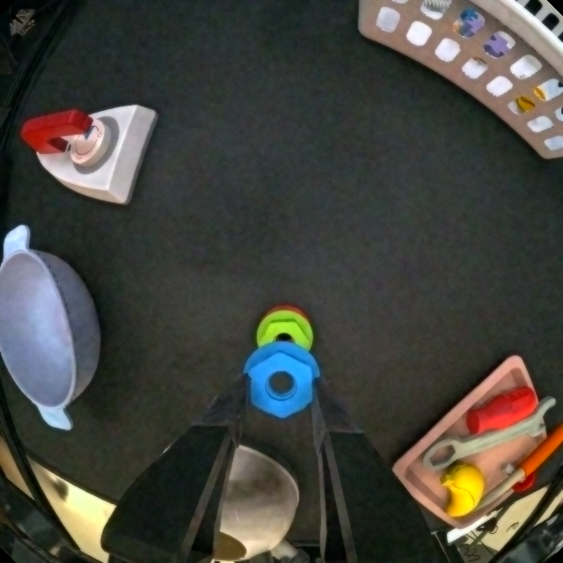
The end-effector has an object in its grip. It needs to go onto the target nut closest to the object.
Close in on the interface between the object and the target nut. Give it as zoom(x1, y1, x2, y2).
zoom(220, 300, 390, 470)
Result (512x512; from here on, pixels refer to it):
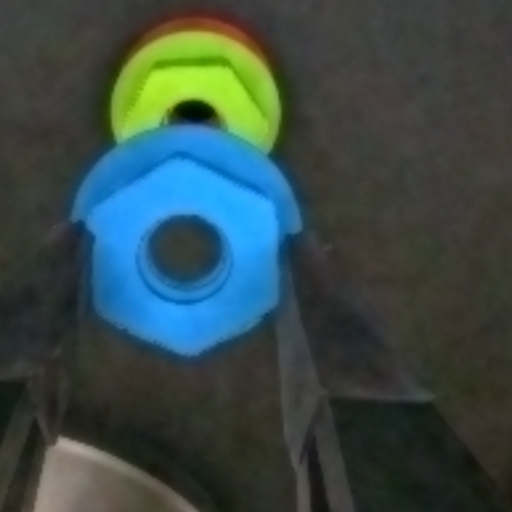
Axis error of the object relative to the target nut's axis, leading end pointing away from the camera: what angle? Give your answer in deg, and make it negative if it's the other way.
11
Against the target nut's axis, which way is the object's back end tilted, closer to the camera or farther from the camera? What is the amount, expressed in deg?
closer, 11 degrees
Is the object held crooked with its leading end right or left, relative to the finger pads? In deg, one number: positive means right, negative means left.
0
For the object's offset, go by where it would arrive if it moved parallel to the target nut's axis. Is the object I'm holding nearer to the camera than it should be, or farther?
It's farther than it should be.
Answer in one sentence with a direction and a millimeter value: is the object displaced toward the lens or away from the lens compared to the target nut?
It is displaced 6.0 mm away from the lens.
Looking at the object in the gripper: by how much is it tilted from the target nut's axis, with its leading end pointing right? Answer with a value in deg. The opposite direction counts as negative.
-1
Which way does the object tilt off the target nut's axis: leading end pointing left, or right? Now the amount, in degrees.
left, 1 degree
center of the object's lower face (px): (185, 237)
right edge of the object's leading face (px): (300, 246)
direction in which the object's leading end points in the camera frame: [0.01, 0.13, 0.99]
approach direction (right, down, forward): [0.04, -0.06, 1.00]
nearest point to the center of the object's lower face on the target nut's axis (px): (186, 200)
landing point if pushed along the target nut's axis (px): (192, 162)
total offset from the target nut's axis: 0.60 cm
